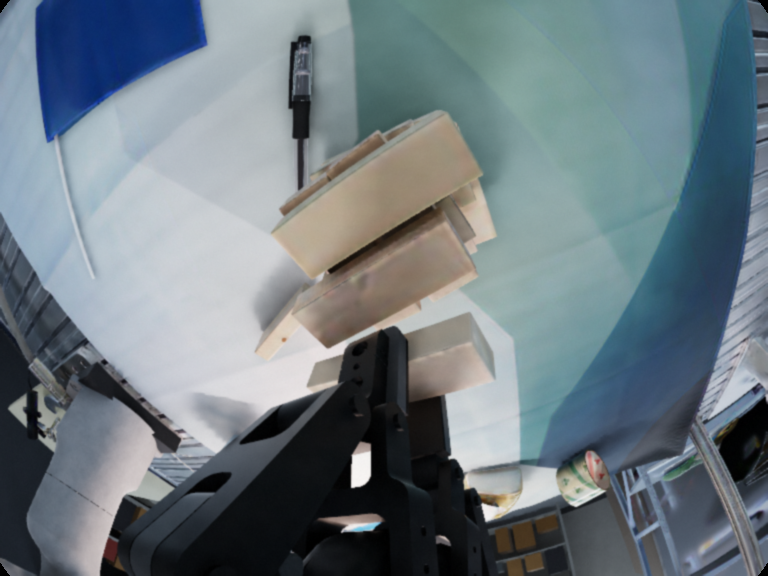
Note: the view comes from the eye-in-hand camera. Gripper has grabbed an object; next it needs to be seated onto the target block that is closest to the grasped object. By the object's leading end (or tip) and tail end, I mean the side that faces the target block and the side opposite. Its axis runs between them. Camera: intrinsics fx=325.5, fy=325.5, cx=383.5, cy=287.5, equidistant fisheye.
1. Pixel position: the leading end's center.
(398, 359)

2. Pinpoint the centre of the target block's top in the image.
(378, 293)

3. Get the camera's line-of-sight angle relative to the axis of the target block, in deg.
35°

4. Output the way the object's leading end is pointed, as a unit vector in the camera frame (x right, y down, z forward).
[0.16, -0.61, 0.78]

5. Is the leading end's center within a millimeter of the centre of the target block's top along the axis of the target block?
no

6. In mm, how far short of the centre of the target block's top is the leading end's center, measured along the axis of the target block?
10 mm

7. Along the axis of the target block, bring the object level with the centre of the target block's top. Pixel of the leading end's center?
(397, 342)

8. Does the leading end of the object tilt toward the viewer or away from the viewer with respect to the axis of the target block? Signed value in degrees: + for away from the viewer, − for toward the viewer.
-4

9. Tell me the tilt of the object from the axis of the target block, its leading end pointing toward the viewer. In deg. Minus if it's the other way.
4

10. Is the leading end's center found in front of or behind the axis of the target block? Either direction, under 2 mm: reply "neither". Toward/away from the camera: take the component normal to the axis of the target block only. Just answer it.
behind

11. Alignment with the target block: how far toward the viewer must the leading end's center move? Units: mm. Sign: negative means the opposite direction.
26

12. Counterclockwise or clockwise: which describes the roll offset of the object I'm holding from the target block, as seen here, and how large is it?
Clockwise, 2°.

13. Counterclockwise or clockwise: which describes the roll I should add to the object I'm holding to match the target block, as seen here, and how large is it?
Counterclockwise, 2°.

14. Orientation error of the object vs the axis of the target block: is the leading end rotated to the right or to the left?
right

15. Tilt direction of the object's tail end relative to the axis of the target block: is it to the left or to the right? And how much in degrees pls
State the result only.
left, 9°

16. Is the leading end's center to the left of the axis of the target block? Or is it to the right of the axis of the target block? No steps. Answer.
right

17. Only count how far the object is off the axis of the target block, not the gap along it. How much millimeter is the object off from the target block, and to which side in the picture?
8 mm to the right
